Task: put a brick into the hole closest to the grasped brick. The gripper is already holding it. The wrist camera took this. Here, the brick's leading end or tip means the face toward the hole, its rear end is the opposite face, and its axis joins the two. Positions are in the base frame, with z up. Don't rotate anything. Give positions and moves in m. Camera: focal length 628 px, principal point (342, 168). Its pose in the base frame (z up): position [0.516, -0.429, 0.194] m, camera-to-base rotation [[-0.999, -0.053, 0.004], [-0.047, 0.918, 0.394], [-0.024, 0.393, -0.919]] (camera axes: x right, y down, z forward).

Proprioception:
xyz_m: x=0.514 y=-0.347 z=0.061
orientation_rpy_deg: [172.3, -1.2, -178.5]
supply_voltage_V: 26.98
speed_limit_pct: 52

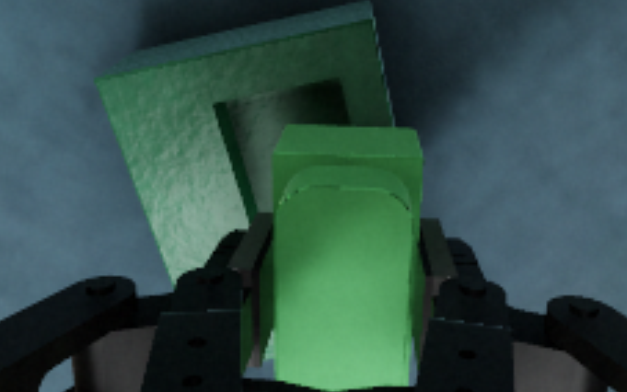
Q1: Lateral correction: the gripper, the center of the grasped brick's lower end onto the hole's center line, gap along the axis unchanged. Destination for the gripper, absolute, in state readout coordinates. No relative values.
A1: x=0.527 y=-0.349 z=0.061
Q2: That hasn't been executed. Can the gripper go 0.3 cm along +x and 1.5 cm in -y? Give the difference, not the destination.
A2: x=0.003 y=-0.015 z=0.000
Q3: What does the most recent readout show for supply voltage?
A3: 26.98 V
